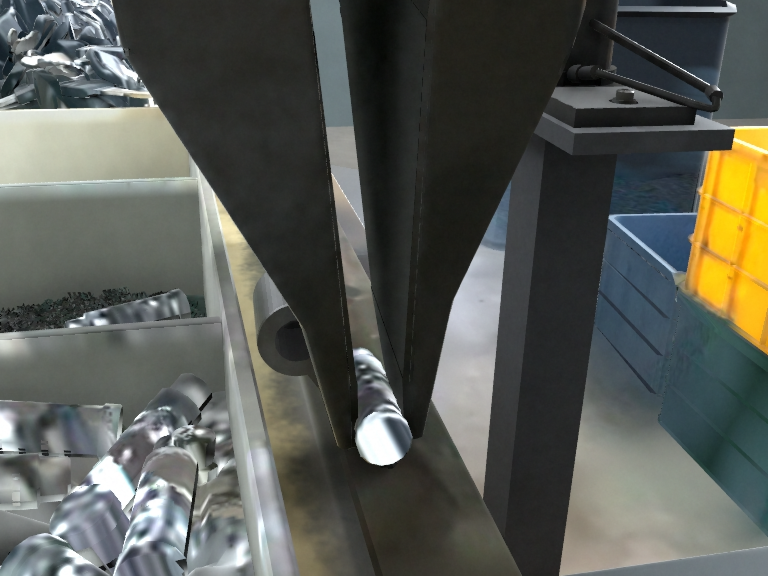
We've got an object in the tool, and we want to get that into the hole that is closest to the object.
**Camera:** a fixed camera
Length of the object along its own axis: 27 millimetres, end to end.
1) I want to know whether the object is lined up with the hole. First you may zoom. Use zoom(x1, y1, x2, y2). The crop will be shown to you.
zoom(260, 330, 490, 560)
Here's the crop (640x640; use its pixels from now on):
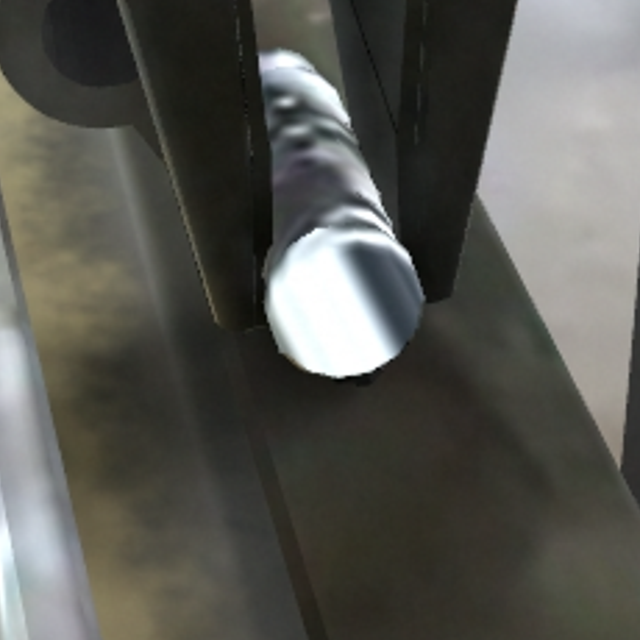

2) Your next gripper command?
Shift the object 9.6 mm to the left and 4.9 mm nearer to the camera. Then guide it straight in.
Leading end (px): (271, 88)
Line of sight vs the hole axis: 27.3°
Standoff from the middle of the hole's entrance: 4.6 mm
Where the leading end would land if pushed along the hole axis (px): (261, 56)
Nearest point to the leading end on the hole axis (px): (112, 62)
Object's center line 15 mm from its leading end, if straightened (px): (309, 206)
